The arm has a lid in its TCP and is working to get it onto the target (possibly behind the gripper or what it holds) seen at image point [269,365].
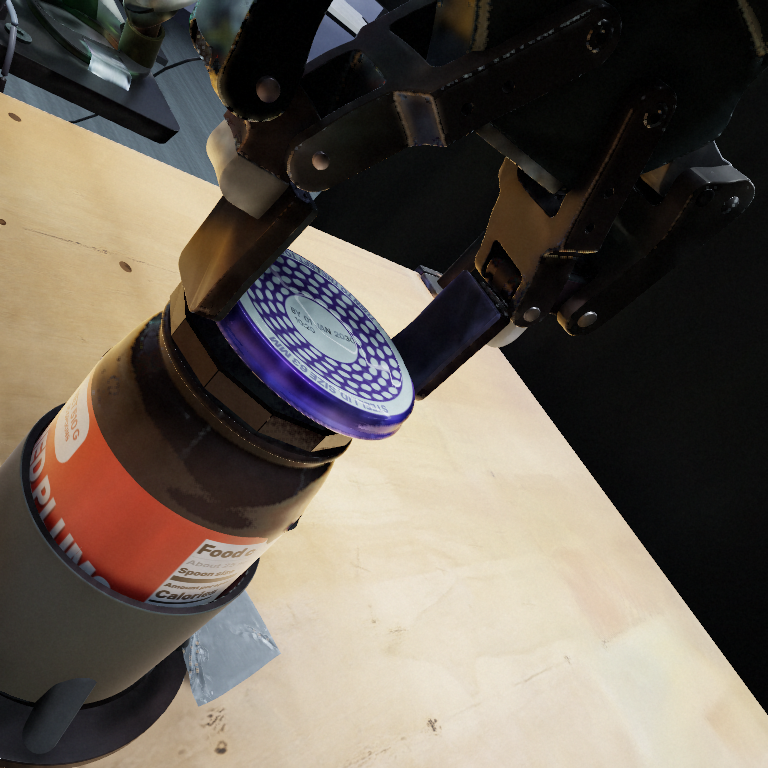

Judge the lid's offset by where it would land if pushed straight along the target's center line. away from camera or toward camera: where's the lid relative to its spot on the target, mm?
away from camera, 4.8 mm

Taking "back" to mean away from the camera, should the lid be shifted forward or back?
forward

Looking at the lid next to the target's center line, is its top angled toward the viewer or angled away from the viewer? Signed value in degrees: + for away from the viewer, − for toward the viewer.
1

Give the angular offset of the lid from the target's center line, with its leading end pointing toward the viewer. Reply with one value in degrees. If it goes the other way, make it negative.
1

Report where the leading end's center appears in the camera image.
(309, 342)

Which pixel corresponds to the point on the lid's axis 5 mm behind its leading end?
(321, 330)

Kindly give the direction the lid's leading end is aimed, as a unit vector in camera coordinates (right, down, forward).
[-0.66, 0.64, 0.38]

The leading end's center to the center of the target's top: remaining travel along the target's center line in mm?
10.9 mm

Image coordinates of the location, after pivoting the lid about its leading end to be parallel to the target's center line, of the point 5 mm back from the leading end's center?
(320, 330)

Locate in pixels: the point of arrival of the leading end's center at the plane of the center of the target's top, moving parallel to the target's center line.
(285, 368)

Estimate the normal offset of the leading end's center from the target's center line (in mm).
6.1
